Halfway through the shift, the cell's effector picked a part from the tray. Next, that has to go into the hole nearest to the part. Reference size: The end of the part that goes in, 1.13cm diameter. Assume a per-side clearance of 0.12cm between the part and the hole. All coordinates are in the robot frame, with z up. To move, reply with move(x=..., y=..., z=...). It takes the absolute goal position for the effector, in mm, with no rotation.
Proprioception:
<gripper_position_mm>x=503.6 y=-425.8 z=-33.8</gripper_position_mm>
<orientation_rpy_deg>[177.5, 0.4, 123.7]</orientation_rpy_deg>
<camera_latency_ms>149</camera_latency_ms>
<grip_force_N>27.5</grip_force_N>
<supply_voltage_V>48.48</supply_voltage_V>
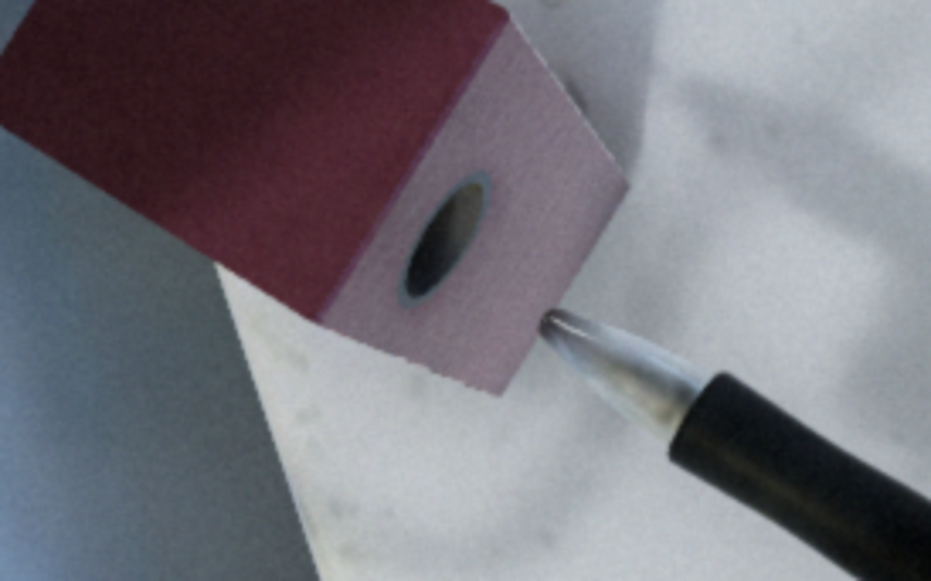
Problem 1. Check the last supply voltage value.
48.48 V
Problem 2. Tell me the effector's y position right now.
-425.8
